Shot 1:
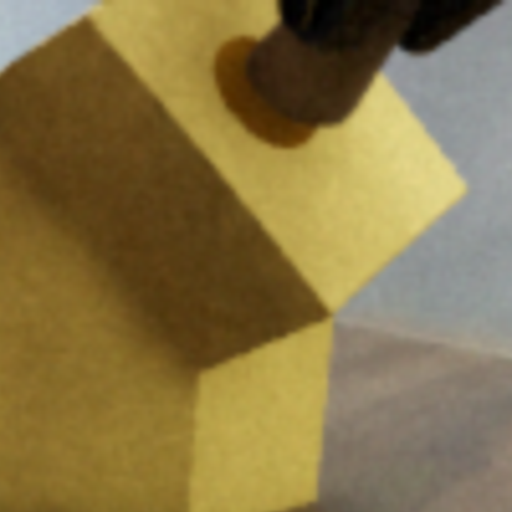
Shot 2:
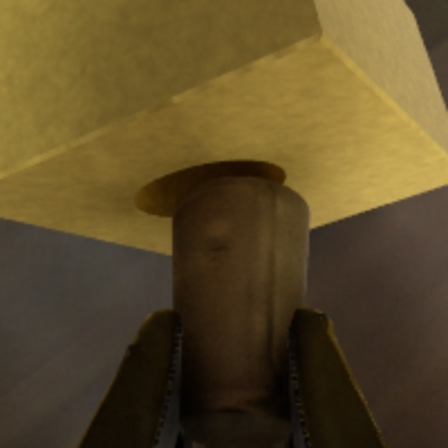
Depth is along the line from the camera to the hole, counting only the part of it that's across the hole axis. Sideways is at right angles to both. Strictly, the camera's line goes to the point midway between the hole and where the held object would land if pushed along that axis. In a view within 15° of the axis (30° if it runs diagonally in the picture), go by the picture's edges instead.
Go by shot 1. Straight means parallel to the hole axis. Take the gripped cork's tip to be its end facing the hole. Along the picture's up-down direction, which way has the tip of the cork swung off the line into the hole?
Downward
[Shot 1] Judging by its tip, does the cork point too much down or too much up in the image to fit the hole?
down
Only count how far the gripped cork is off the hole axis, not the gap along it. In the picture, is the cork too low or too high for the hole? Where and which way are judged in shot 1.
It's too low in the picture.
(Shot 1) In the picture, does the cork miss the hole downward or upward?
It misses downward in the picture.
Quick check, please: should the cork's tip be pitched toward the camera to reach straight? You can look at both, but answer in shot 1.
Yes
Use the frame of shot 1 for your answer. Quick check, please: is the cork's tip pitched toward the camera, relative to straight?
No
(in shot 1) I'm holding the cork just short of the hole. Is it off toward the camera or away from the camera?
It's off away from the camera.
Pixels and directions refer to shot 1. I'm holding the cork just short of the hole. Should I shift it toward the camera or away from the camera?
I should shift it toward the camera.
